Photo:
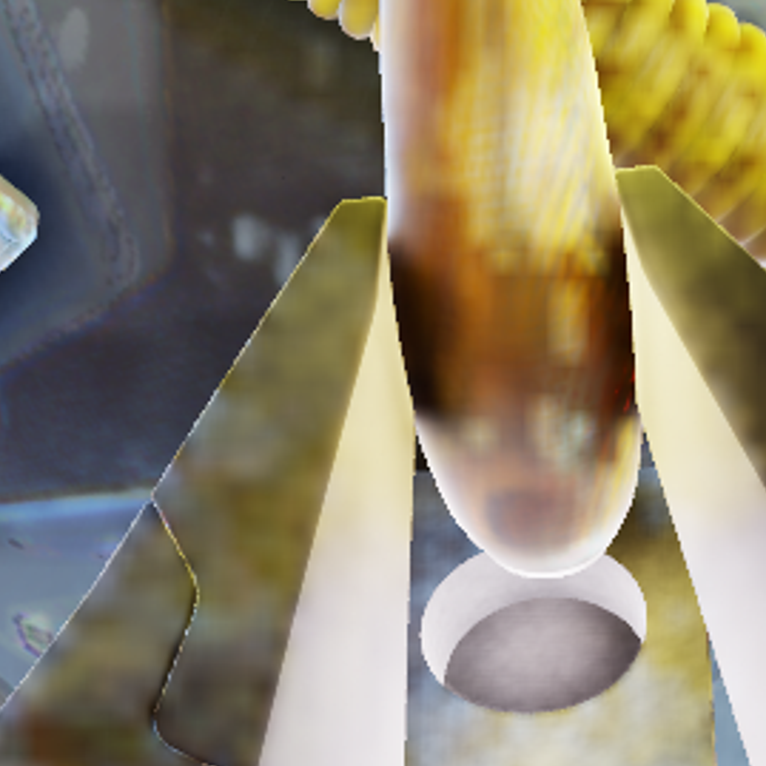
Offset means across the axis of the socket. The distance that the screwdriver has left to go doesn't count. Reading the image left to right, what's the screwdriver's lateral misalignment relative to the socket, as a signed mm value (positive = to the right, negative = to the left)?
+3.8 mm
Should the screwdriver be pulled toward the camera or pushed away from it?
pulled
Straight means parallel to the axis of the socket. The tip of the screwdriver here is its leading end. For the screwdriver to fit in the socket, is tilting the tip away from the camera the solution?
Yes
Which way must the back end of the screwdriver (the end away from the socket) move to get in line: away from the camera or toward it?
Toward it
